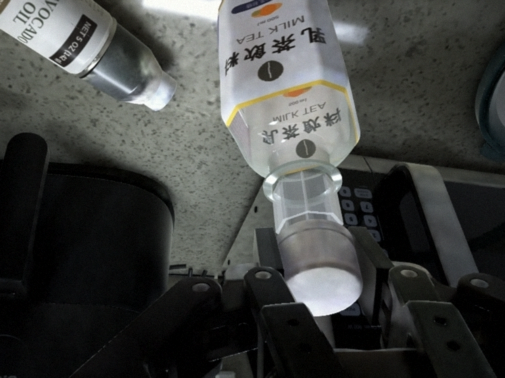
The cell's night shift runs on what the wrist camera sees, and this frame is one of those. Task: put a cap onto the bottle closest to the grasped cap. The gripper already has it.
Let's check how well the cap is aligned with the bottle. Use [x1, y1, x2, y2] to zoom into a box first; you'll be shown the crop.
[210, 200, 370, 360]
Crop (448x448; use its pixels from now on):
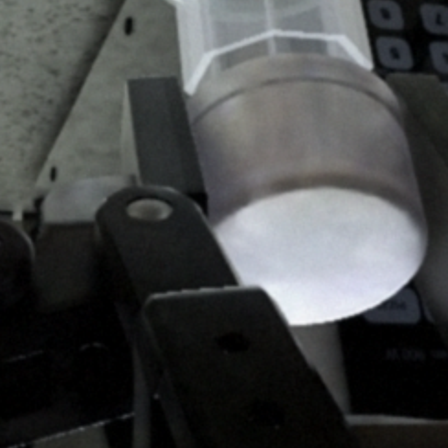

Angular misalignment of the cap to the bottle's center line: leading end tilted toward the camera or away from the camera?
away

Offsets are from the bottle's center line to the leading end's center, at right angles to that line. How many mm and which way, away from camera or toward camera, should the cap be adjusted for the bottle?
3.4 mm toward the camera.

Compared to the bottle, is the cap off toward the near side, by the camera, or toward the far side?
Toward the far side, 3.4 mm.

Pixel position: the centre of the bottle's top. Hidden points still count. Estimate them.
(277, 79)

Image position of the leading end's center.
(286, 129)

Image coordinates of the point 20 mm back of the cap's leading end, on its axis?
(306, 249)

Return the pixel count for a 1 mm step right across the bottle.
7.1

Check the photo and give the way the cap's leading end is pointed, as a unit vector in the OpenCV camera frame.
[-0.03, -0.67, 0.74]

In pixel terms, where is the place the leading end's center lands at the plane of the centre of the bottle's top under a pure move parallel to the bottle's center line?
(280, 90)

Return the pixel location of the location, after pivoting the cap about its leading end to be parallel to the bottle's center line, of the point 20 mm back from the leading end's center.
(307, 266)

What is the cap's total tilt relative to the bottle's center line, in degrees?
13°
